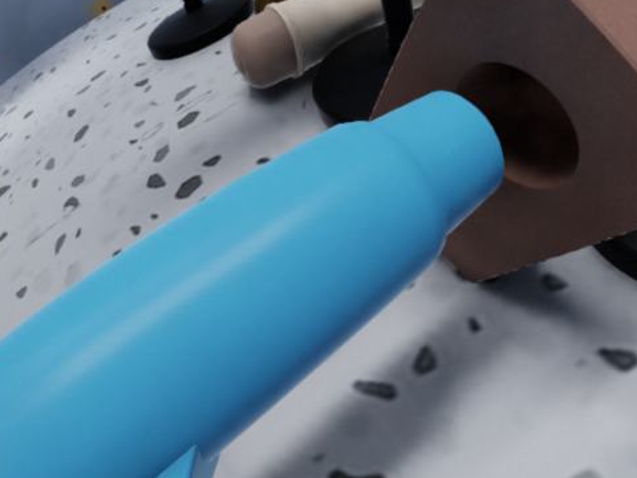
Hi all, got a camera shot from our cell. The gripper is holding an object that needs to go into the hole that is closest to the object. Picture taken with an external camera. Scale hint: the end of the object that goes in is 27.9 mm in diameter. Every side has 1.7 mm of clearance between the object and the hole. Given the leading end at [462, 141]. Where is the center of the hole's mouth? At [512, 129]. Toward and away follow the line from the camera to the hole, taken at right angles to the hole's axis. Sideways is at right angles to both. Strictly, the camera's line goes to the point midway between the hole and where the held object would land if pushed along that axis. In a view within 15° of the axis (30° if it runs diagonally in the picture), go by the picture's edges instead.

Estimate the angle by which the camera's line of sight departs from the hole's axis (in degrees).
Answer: 51.4°
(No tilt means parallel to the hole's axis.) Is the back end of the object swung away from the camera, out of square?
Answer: No
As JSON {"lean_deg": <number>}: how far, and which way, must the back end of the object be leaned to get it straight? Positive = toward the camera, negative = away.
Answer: {"lean_deg": -4.1}
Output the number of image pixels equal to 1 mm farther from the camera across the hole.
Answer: 3.0
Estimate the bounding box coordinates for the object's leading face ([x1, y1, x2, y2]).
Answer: [422, 88, 508, 190]
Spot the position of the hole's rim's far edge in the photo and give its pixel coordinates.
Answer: [481, 156]
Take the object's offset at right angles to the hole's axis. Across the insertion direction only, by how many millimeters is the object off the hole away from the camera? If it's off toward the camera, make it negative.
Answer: +1.1 mm
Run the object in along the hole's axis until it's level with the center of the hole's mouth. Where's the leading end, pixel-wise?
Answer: [494, 114]
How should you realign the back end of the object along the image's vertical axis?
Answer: Tilt it down
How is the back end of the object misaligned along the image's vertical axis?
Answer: Tilted up
